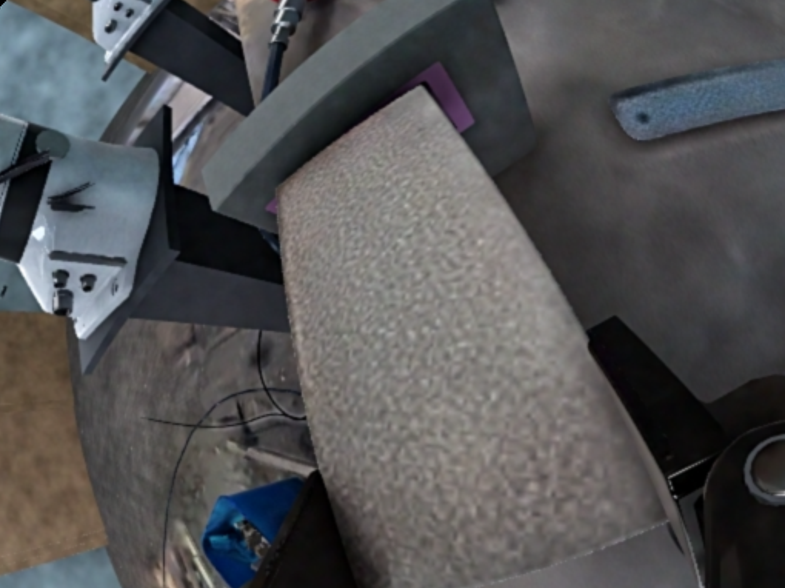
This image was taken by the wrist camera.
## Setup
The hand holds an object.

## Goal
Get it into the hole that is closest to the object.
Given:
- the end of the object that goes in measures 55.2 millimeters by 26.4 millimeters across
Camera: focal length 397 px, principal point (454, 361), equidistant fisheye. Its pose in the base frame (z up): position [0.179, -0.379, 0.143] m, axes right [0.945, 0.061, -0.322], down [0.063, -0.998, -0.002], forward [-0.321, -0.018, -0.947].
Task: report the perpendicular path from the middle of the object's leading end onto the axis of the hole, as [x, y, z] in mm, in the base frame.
[0.4, 0.3, -10.9]
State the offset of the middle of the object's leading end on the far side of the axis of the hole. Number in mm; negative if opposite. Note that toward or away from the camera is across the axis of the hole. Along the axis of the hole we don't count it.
-10.6
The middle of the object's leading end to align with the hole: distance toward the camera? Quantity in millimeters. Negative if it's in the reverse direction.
-10.6
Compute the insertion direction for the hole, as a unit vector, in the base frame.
[-0.59, 0.81, 0.00]
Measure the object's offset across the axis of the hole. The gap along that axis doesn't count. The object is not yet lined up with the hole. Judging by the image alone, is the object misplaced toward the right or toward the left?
Toward the left
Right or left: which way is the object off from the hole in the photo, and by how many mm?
Left, 2.4 mm
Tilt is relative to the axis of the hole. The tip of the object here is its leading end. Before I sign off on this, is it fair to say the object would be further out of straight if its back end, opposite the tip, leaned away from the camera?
No
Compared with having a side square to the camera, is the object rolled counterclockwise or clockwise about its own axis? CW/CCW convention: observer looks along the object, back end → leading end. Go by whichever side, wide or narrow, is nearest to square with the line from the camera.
Counterclockwise
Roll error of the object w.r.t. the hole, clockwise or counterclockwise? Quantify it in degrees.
Clockwise, 1°
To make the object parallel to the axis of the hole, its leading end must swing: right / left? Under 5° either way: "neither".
Left
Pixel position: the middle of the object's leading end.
(367, 160)
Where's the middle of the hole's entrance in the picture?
(374, 157)
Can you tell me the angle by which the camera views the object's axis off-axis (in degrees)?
36°
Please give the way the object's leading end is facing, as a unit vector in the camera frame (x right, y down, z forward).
[-0.31, -0.87, 0.39]
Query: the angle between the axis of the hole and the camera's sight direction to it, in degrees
49°
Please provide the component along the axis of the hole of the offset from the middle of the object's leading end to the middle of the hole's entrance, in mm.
8.9 mm
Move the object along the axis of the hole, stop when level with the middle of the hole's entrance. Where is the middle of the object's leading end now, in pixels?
(356, 144)
